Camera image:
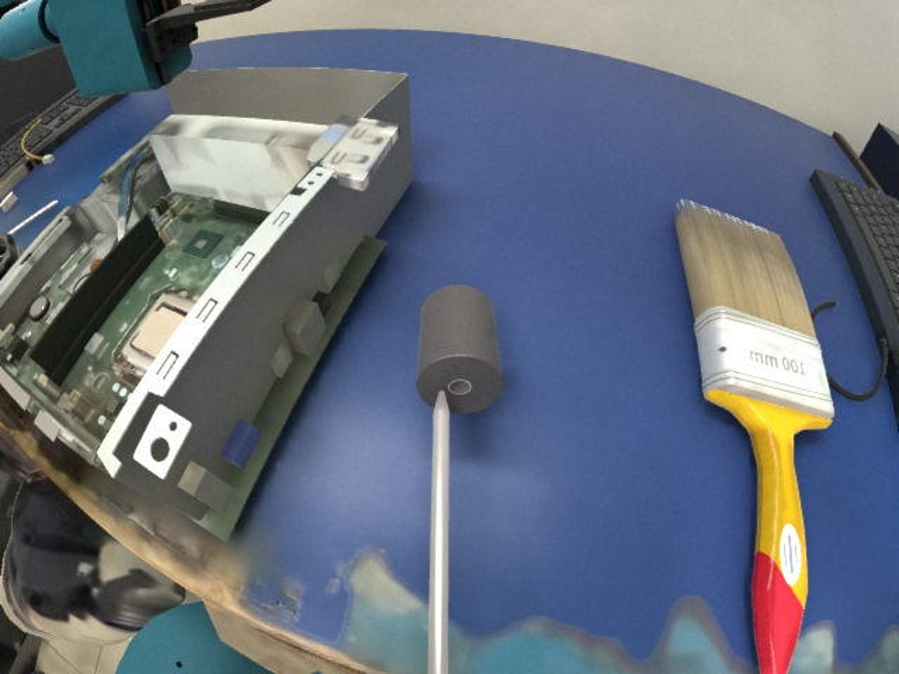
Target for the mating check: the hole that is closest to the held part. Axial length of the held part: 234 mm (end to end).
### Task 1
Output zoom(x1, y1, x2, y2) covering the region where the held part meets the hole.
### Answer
zoom(370, 330, 520, 480)
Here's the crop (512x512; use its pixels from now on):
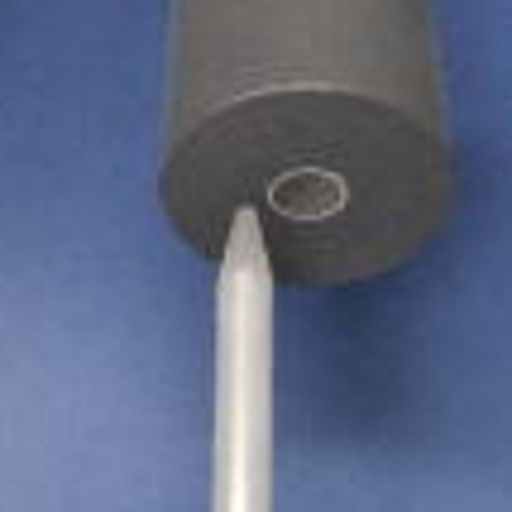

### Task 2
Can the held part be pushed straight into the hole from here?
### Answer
No. Swing the held part's tail end 5° toward the viewer, pivoting on its leading end. Move the held part 7.4 mm to the right. Then guide it straight in.

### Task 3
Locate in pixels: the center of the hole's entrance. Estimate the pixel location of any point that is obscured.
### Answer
[307, 194]

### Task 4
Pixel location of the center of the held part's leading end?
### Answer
[246, 209]

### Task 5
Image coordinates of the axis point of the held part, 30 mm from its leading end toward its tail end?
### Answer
[240, 430]

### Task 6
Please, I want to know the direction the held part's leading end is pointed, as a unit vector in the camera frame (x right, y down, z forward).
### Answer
[0.01, -0.72, 0.69]

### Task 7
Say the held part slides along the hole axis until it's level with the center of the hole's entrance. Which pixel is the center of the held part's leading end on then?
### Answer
[246, 191]

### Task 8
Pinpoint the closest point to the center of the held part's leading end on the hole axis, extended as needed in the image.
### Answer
[308, 212]
